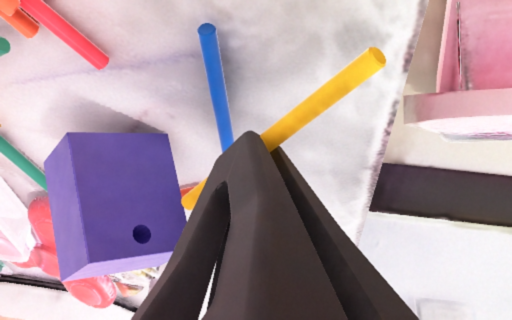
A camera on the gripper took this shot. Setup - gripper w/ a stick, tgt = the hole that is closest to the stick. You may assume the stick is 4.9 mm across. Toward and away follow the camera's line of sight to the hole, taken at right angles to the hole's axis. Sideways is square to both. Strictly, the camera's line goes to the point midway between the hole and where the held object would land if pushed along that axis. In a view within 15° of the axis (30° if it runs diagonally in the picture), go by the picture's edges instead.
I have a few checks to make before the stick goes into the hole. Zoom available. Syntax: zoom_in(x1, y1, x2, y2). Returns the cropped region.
zoom_in(90, 150, 200, 260)
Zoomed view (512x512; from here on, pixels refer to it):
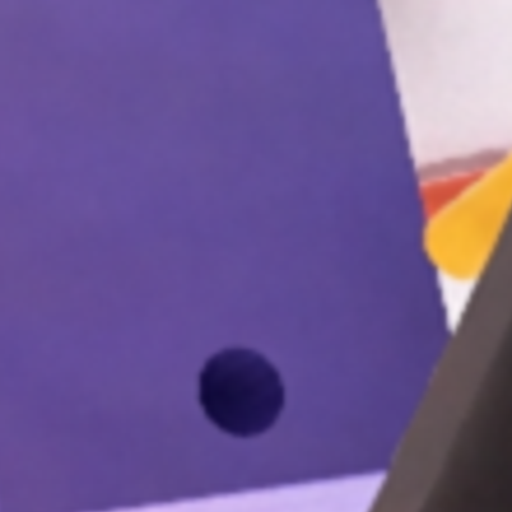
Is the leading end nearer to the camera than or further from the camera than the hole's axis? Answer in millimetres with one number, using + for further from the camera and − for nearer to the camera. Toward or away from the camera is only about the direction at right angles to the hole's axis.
+7.5
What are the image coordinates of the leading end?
(455, 248)
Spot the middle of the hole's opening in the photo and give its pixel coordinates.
(241, 391)
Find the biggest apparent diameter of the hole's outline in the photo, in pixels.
93
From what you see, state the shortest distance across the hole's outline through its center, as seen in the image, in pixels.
82
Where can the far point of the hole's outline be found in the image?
(276, 369)
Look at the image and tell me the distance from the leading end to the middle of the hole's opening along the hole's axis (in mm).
18.6
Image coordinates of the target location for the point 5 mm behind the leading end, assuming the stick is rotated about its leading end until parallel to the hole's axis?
(495, 222)
